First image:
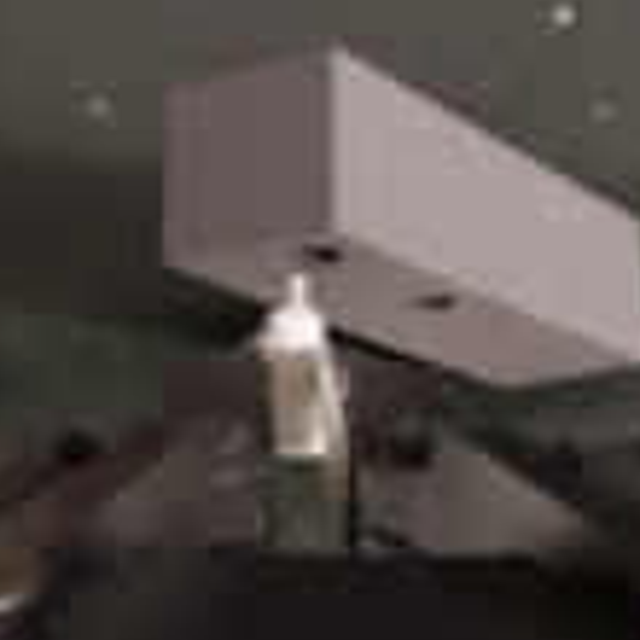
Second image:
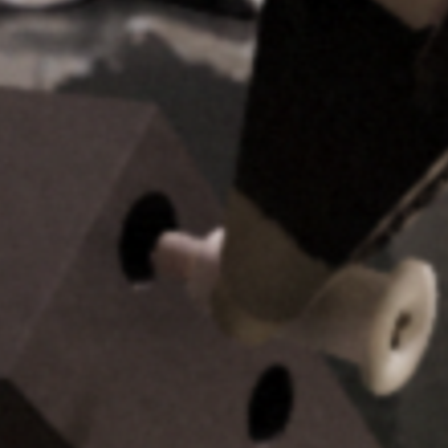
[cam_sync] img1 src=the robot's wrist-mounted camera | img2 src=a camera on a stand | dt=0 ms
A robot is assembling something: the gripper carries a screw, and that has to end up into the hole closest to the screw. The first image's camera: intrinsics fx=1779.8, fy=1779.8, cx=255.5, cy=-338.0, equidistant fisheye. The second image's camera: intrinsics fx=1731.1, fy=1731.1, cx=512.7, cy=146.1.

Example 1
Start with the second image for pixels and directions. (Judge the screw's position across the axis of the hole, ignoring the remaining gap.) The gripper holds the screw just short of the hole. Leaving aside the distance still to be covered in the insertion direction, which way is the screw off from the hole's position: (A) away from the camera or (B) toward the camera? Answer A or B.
B

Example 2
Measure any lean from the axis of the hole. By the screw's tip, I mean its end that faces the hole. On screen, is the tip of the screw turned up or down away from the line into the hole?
up

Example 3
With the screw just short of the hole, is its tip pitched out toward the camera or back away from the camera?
Out toward the camera

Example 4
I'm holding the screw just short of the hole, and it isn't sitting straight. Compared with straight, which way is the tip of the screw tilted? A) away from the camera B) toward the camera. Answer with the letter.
B

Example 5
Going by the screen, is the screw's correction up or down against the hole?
The correction is up on the screen.

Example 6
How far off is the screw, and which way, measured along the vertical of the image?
0.8 mm toward the bottom
